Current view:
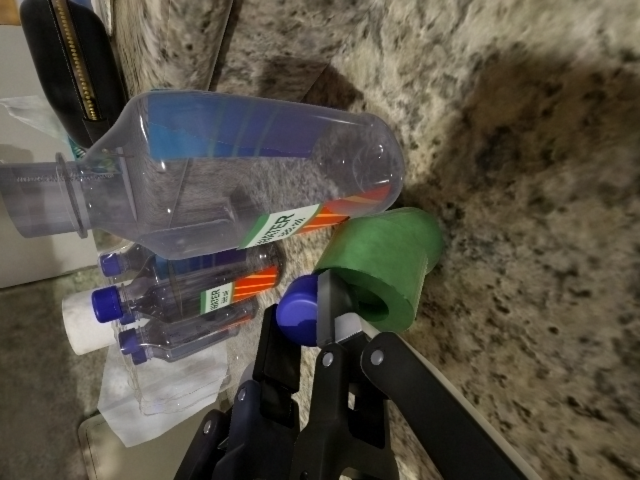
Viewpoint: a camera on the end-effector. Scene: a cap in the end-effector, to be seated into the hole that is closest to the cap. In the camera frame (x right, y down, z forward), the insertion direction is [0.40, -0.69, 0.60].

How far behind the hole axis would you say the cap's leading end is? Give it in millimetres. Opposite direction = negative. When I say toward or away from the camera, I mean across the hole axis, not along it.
-0.6
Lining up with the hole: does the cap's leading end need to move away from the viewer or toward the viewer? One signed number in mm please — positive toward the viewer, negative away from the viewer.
-0.6
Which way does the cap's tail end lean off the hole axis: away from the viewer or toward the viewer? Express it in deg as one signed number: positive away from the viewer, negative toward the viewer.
-28
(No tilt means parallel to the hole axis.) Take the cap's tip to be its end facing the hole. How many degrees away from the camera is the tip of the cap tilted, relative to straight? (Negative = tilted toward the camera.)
28°
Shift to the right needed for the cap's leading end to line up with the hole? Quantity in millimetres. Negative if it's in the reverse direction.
20.5
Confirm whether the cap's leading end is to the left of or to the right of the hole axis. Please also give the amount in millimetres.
left, 20.5 mm
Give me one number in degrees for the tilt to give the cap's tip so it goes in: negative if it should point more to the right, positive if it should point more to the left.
-4°
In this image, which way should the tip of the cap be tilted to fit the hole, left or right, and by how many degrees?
Right, 4 degrees
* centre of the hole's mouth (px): (357, 303)
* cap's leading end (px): (315, 300)
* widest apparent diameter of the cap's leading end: 60 px
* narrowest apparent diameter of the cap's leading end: 49 px
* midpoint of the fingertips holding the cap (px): (310, 298)
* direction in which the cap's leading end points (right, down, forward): [0.23, -0.36, 0.91]
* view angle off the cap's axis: 36°
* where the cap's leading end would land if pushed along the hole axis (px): (322, 286)
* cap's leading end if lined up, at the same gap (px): (351, 319)
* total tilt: 28°
